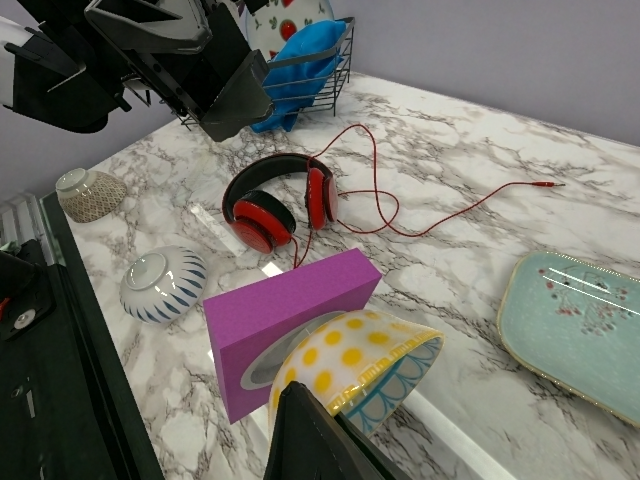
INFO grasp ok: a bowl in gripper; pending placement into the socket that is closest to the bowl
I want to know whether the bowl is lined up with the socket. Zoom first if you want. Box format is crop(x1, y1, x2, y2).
crop(210, 220, 460, 470)
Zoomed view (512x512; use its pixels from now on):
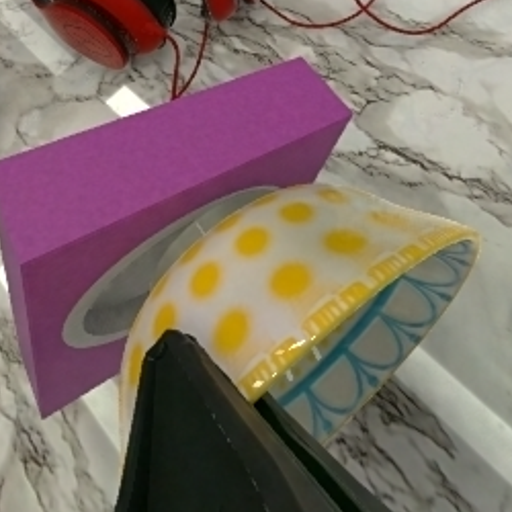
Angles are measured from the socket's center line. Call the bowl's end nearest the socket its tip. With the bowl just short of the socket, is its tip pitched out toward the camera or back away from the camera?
Back away from the camera
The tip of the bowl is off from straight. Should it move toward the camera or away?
toward
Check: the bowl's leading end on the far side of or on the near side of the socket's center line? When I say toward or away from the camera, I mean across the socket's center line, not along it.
near side
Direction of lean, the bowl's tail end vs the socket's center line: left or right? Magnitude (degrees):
3.4° right
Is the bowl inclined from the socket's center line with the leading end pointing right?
no
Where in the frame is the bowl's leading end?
(219, 247)
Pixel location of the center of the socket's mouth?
(184, 268)
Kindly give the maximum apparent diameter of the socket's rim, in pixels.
225
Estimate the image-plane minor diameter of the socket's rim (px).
63
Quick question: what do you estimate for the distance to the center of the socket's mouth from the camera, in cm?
20.6 cm
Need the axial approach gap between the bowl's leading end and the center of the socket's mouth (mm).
5.3
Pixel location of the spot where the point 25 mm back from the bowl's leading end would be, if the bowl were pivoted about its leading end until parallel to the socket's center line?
(261, 316)
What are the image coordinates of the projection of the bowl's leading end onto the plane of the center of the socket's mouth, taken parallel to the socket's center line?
(211, 234)
